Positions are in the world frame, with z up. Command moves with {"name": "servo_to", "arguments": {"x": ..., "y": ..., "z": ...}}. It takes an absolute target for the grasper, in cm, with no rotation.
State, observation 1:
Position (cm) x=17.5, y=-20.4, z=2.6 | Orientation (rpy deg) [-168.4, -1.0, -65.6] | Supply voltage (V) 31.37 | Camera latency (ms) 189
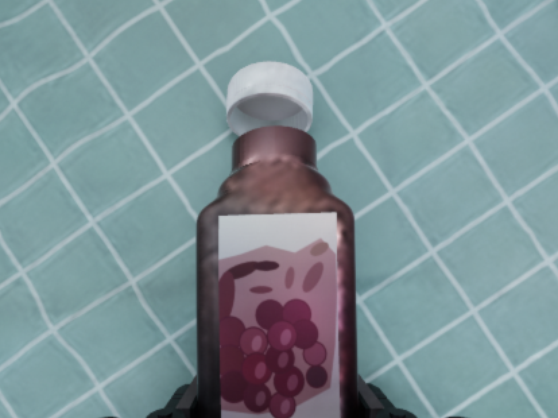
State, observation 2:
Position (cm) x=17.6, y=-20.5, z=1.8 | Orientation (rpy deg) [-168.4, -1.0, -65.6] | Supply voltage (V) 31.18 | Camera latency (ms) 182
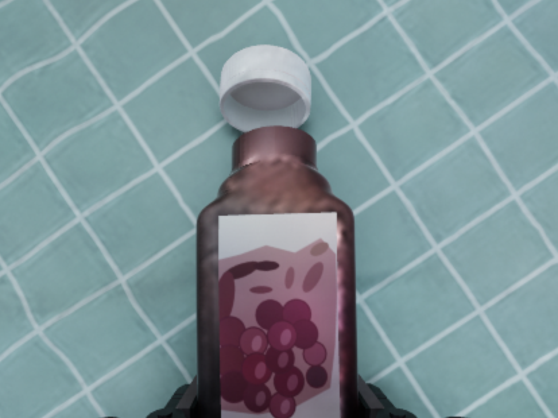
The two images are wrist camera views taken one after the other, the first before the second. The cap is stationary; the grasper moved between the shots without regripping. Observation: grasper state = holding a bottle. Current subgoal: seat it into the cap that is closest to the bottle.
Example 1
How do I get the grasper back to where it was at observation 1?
{"name": "servo_to", "arguments": {"x": 17.5, "y": -20.4, "z": 2.6}}
